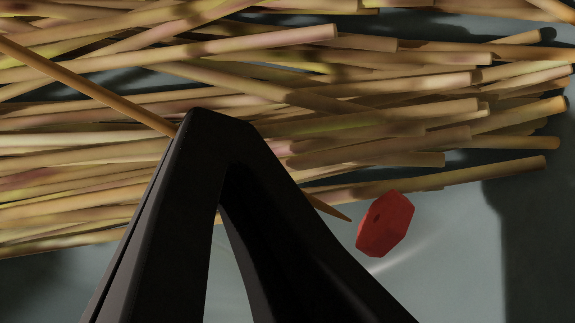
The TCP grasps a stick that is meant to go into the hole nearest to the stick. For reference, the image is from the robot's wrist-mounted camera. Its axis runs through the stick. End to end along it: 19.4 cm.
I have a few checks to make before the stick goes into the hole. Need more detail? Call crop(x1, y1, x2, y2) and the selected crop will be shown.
crop(300, 170, 400, 270)
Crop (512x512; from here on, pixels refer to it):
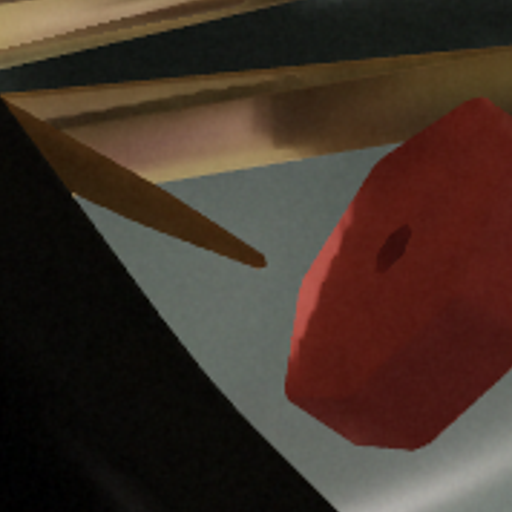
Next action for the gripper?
Swing the stick's back end 6° toward the top of the picture and 6° away from the viewer, pivoting on its leading end. Move the stick 3.5 mm toward the top of the picture and 2.9 mm toward the viewer. Then guide it straight in.
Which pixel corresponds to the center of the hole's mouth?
(392, 248)
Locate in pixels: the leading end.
(267, 265)
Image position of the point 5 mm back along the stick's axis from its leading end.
(169, 216)
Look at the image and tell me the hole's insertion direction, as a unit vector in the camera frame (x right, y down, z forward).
[0.80, 0.55, 0.23]
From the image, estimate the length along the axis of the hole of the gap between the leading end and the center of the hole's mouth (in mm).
3.0 mm
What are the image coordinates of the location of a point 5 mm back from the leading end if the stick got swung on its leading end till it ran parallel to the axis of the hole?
(172, 201)
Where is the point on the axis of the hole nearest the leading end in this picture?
(336, 209)
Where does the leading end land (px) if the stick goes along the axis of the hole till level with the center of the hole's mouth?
(323, 303)
